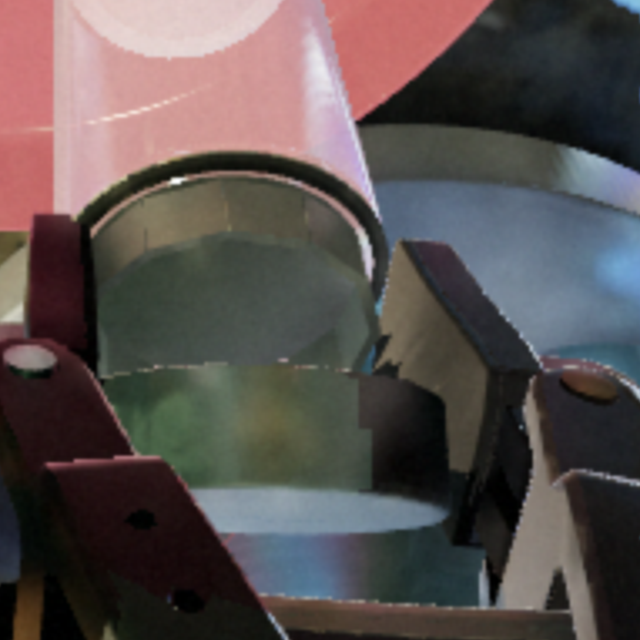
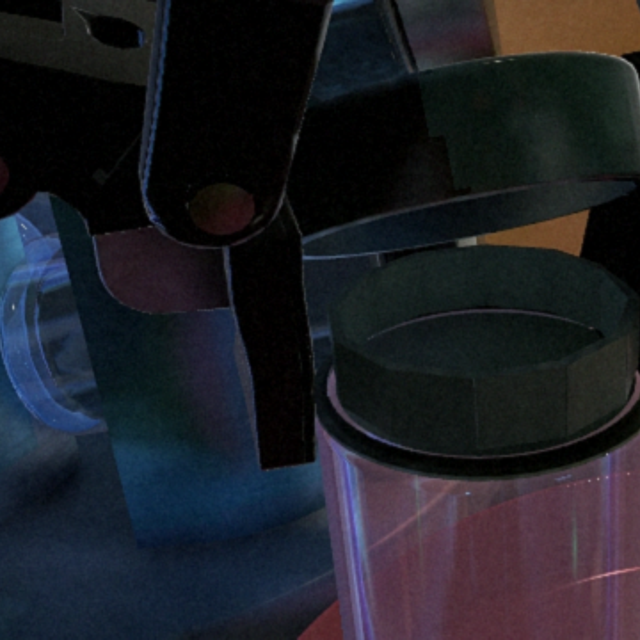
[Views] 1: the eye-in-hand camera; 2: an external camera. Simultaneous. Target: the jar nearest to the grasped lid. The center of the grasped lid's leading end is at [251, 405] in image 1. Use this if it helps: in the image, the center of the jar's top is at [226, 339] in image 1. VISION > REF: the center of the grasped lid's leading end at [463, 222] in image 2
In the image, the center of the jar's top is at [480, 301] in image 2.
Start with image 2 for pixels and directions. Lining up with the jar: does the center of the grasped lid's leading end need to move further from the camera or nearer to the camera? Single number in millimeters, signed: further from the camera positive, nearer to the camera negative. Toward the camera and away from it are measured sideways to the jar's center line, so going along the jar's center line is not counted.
1.2

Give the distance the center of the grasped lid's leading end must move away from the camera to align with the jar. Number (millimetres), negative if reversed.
1.2

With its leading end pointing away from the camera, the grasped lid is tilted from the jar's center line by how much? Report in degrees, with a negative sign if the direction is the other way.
-26
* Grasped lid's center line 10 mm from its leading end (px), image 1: [252, 491]
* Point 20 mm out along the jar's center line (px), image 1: [243, 474]
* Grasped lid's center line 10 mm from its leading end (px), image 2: [447, 137]
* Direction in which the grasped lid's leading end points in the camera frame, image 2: [0.18, 0.98, -0.02]
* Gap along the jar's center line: 10.7 mm
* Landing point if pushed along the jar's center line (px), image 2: [467, 306]
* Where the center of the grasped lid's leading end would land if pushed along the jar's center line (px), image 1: [242, 336]

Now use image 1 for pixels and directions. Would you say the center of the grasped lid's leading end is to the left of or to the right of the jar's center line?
Right

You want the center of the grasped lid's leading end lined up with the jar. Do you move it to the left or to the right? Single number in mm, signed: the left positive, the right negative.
1.9

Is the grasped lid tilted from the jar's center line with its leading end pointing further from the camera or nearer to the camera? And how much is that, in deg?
Nearer, 27°

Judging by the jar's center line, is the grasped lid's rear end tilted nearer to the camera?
No
